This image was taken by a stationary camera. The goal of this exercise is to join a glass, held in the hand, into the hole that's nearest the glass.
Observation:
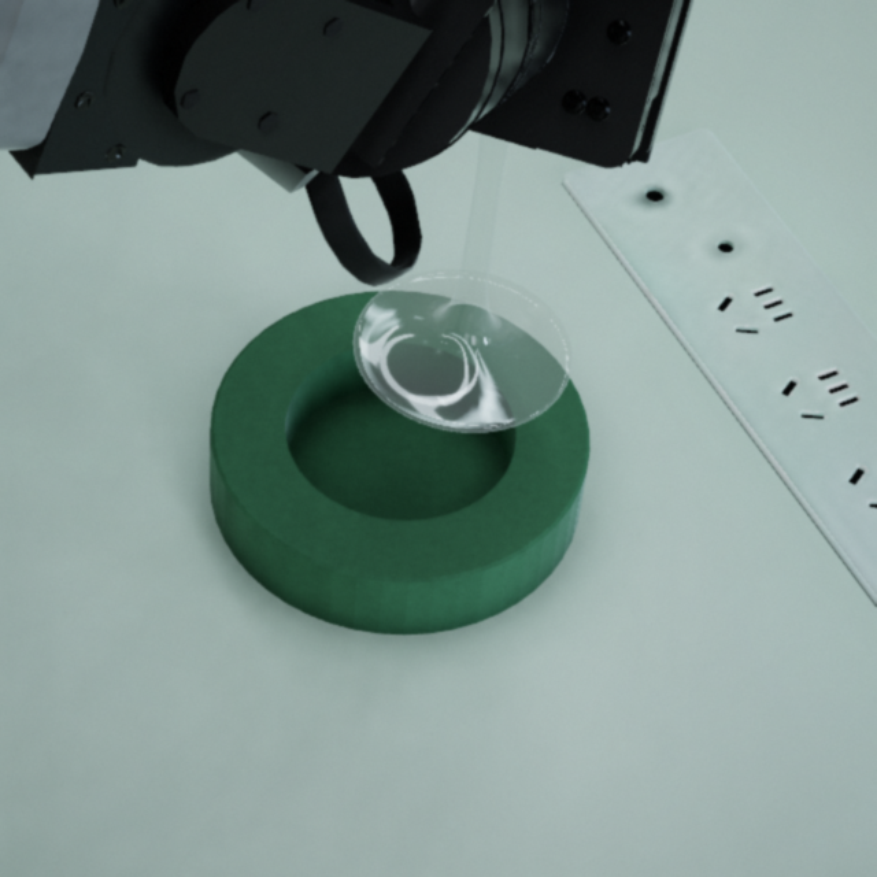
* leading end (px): (462, 352)
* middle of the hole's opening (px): (401, 429)
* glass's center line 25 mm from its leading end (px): (471, 295)
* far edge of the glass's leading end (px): (469, 276)
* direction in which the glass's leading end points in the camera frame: [-0.10, 0.67, 0.73]
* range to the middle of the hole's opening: 90.5 cm
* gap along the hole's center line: 37 mm
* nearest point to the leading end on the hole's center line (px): (408, 352)
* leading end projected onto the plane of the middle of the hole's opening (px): (453, 429)

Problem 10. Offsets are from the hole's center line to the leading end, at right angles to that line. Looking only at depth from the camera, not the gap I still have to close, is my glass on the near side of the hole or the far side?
It's on the far side.

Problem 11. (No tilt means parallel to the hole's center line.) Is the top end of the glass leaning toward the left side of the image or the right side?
Right side

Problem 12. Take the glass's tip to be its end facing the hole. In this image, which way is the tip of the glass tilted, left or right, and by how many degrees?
Left, 2 degrees

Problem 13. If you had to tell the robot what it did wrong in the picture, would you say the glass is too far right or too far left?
I'd say it's too far right.

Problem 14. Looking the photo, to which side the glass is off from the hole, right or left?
Right

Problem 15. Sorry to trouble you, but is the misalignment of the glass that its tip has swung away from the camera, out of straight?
No

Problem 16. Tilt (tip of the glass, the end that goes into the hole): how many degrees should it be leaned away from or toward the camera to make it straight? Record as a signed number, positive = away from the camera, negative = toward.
3°
